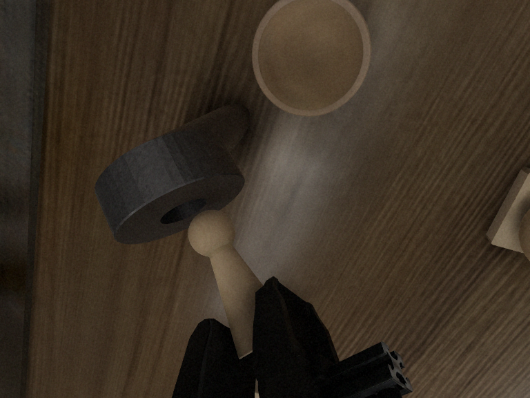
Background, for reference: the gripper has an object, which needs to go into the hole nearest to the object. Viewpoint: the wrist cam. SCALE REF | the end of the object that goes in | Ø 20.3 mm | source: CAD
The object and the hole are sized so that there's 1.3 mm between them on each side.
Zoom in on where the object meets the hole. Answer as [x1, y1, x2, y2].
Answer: [90, 150, 320, 380]
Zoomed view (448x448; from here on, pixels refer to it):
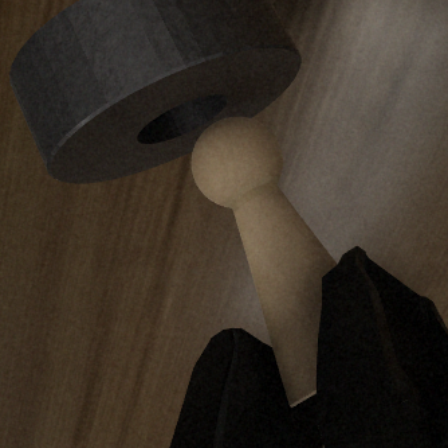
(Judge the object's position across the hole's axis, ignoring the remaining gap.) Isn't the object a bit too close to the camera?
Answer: Yes
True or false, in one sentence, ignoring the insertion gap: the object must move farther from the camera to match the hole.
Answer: True, it must move farther from the camera.
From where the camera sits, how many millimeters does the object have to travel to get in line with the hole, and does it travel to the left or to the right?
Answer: 6.7 mm, to the left
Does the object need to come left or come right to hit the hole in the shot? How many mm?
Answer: Left, 6.7 mm
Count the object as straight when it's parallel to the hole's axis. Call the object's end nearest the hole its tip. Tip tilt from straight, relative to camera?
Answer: 7° away from the camera.
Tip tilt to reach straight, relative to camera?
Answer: 7° toward the camera.
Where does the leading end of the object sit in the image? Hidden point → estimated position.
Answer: (218, 124)
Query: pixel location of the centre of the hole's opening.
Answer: (183, 119)
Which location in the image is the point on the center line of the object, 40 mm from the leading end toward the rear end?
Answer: (298, 282)
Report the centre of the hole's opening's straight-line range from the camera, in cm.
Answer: 16.9 cm
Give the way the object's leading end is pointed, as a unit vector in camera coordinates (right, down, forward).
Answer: [-0.48, -0.81, 0.33]
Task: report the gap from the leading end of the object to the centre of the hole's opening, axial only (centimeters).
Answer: 0.62 cm
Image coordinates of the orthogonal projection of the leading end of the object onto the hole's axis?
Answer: (194, 142)
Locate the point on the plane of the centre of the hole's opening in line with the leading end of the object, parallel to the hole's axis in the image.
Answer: (206, 100)
